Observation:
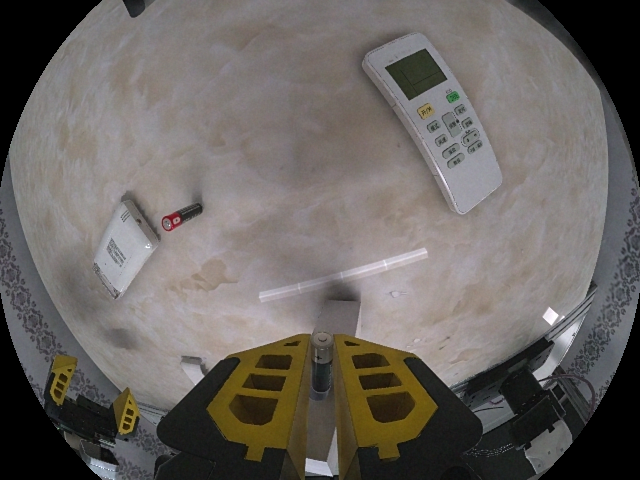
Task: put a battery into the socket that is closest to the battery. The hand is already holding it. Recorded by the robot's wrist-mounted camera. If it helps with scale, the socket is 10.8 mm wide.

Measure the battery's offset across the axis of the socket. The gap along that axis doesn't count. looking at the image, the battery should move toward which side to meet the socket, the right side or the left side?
the left side

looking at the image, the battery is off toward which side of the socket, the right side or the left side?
the right side

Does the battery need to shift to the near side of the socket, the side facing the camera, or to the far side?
near

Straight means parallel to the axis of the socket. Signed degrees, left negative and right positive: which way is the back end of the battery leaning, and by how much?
+5°

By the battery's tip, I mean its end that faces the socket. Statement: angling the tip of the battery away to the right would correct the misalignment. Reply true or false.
true

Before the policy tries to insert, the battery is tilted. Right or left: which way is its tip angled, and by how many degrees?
Left, 5 degrees

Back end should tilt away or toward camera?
away

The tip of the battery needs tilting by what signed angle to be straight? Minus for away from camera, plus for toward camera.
+6°
